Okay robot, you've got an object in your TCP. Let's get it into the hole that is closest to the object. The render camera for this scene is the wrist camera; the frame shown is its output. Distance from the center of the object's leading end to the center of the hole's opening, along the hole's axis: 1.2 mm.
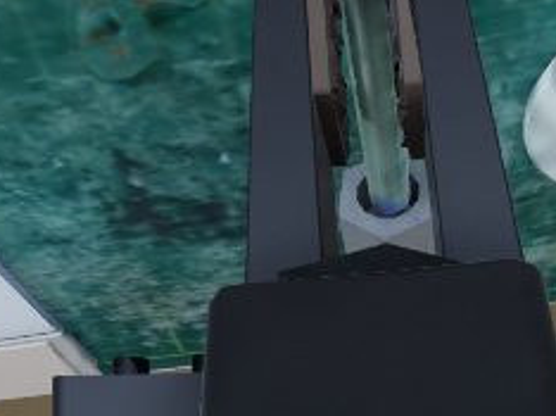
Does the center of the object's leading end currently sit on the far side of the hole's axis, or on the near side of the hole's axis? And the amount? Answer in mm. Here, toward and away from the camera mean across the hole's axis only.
near side, 2.5 mm

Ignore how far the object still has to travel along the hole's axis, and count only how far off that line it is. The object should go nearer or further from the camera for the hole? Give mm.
Further, 2.5 mm.

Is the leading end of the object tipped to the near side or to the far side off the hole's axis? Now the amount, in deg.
far side, 11°

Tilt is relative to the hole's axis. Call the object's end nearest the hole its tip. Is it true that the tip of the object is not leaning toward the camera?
Yes
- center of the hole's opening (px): x=388, y=192
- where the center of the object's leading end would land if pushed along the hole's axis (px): x=390, y=200
